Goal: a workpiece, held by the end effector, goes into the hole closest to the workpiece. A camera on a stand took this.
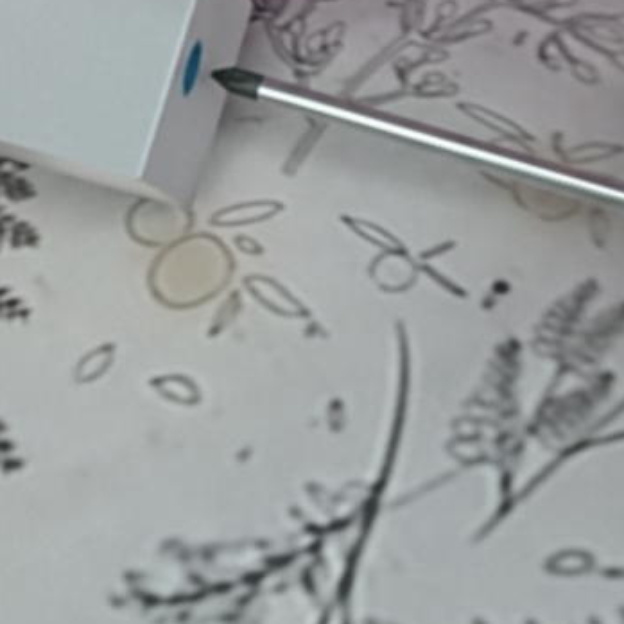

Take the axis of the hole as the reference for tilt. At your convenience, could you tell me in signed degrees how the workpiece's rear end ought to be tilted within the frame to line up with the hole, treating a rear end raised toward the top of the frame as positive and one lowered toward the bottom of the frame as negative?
+2°
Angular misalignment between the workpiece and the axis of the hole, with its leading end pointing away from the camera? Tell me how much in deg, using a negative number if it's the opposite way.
-1
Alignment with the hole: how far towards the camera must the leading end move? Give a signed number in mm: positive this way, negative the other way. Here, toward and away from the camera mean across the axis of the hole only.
+11.4
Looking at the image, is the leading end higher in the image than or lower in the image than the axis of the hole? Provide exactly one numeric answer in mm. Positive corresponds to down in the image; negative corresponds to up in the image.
0.0
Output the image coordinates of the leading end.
[211, 73]
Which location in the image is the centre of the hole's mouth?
[192, 68]
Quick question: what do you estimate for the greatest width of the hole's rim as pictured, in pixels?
48
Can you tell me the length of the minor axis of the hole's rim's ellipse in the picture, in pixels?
11
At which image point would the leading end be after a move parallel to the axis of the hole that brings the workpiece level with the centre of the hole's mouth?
[209, 72]
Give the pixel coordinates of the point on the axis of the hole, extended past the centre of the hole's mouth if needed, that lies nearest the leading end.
[194, 68]
